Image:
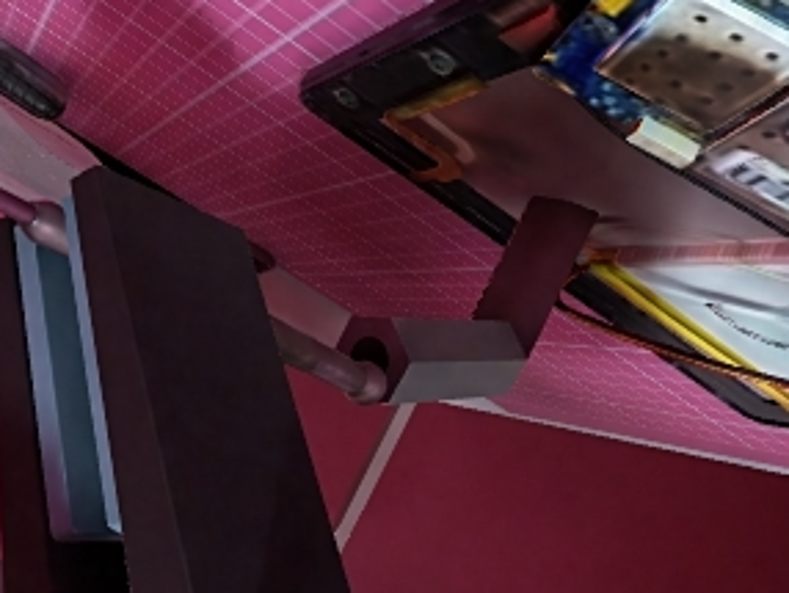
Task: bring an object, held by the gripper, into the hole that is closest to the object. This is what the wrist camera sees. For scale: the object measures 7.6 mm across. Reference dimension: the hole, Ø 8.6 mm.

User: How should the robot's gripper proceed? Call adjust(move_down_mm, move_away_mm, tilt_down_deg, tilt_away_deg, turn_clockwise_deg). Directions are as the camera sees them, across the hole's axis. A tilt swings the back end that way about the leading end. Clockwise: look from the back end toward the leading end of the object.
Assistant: adjust(-4.8, 1.8, 15, 8, 0)
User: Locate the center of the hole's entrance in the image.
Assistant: [369, 359]
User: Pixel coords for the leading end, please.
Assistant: [369, 385]
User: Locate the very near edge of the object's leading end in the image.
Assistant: [388, 386]
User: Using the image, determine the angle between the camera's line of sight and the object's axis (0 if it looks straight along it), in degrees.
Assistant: 31°
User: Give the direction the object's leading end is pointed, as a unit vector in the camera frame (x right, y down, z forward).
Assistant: [0.57, 0.31, 0.76]
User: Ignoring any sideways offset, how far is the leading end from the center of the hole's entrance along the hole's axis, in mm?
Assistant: 3 mm
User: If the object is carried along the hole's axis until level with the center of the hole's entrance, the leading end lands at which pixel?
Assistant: [378, 385]
